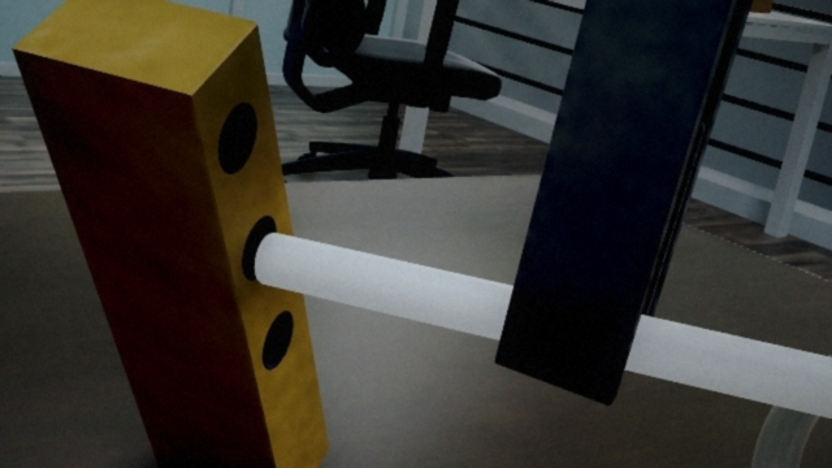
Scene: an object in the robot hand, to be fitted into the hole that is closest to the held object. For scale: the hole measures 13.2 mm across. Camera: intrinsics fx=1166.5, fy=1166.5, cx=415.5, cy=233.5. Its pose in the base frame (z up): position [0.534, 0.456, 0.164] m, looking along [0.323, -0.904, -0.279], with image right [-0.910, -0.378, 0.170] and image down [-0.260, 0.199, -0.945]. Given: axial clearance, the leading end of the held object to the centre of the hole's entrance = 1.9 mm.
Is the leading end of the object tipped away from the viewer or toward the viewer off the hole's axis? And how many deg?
Away, 1°
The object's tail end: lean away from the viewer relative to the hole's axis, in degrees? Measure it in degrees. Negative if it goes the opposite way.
-1
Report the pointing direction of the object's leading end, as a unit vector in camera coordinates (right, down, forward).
[-0.92, -0.20, 0.34]
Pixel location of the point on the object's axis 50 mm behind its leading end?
(483, 307)
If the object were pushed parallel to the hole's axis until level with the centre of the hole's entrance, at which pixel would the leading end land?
(258, 255)
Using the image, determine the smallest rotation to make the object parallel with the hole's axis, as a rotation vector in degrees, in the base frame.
[0, -4, 0]
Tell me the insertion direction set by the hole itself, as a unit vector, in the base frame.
[1.00, 0.00, 0.00]
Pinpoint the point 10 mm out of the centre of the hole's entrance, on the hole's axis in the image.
(300, 260)
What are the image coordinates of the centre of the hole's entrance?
(259, 248)
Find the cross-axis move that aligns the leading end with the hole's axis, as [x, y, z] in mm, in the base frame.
[0.0, -0.1, 1.6]
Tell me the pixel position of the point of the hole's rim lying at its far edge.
(272, 252)
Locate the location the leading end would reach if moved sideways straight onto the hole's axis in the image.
(267, 250)
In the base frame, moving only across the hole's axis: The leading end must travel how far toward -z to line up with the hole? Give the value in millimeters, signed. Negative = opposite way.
-1.6
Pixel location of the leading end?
(265, 257)
